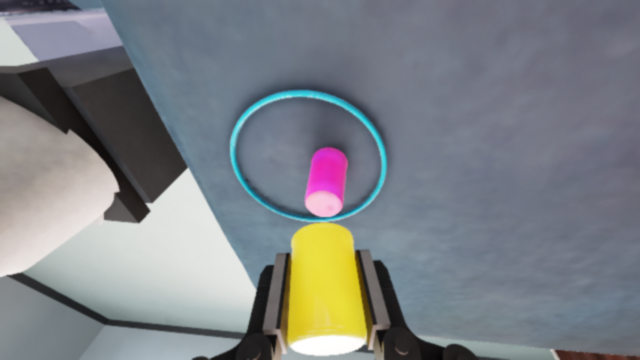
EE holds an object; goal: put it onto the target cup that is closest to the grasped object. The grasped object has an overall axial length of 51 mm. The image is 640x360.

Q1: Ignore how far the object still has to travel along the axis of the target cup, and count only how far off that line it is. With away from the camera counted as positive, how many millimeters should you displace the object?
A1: 2.5 mm
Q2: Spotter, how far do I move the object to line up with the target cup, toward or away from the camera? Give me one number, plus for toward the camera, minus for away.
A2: -2.5 mm
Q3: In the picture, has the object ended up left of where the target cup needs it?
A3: No
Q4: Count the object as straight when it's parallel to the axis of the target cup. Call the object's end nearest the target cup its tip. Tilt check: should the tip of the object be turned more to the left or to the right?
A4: right
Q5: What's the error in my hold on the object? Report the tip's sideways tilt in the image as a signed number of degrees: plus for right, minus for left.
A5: -9°
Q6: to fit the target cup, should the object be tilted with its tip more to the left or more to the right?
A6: right
